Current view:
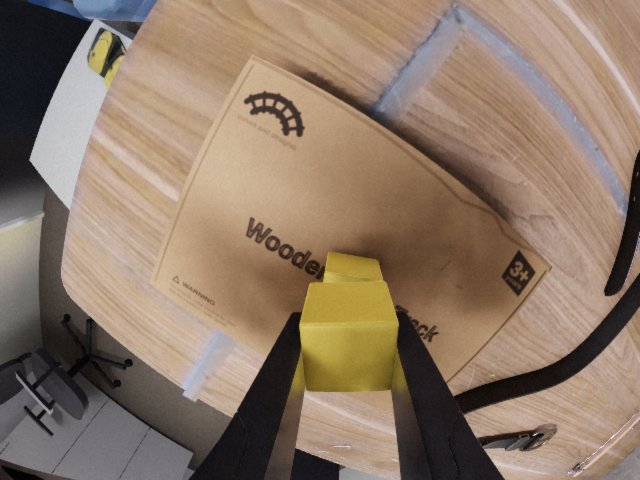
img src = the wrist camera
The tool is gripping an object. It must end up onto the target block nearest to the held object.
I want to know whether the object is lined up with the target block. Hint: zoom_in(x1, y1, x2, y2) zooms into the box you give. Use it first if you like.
zoom_in(220, 220, 470, 470)
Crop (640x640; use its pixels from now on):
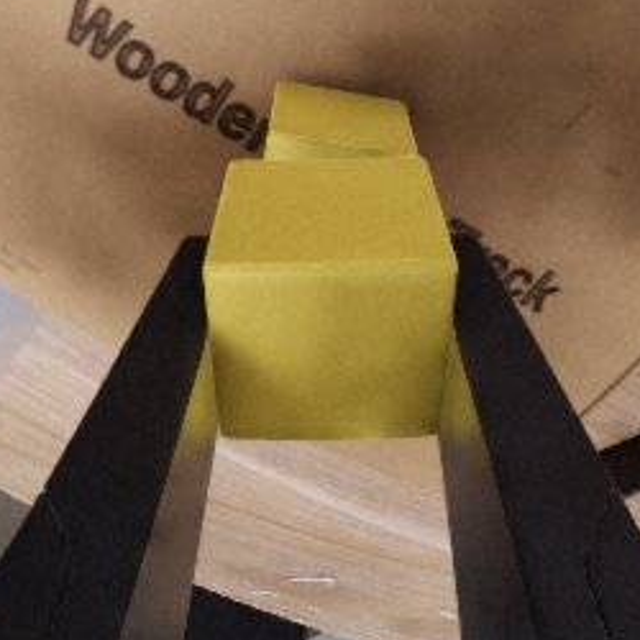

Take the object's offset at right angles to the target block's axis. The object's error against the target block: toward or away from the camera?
Toward

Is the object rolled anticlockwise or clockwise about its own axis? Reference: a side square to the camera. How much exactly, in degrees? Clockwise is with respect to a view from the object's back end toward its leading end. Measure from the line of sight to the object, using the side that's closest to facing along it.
1° clockwise

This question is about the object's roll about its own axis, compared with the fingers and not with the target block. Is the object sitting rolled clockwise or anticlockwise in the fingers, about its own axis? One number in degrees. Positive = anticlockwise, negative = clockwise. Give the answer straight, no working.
1

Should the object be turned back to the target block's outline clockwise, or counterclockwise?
clockwise

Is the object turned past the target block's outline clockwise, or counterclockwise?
counterclockwise

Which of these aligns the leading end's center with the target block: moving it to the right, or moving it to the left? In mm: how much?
0.4 mm right

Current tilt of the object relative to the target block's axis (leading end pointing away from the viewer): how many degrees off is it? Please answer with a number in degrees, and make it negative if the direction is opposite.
1

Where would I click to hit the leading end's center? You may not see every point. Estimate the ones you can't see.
(328, 241)

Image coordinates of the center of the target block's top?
(330, 211)

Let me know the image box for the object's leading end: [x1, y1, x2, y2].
[228, 153, 426, 315]

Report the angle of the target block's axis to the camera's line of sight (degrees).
30

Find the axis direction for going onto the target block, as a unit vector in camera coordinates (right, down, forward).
[0.08, -0.31, 0.95]

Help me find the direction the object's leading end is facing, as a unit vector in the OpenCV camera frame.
[0.07, -0.29, 0.95]

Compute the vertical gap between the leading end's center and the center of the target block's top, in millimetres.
24.5

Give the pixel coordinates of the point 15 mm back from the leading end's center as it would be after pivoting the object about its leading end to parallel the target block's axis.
(328, 308)

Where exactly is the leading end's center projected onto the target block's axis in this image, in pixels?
(331, 297)

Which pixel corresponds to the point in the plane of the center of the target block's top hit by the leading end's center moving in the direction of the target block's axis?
(327, 161)

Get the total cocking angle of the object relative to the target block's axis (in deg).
1
